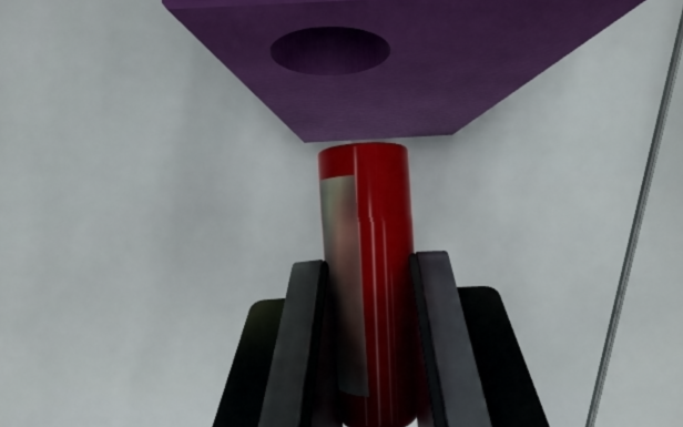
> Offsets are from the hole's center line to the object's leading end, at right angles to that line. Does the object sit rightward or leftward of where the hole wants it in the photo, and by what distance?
Rightward, 4.5 mm
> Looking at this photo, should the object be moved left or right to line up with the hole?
It should be moved left.
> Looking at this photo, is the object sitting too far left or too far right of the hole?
It's sitting too far right.
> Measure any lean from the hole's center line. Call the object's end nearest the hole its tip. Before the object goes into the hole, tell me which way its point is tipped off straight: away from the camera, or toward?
Away
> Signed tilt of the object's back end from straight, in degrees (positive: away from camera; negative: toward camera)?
-3°
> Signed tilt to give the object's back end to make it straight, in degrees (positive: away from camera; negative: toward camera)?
+3°
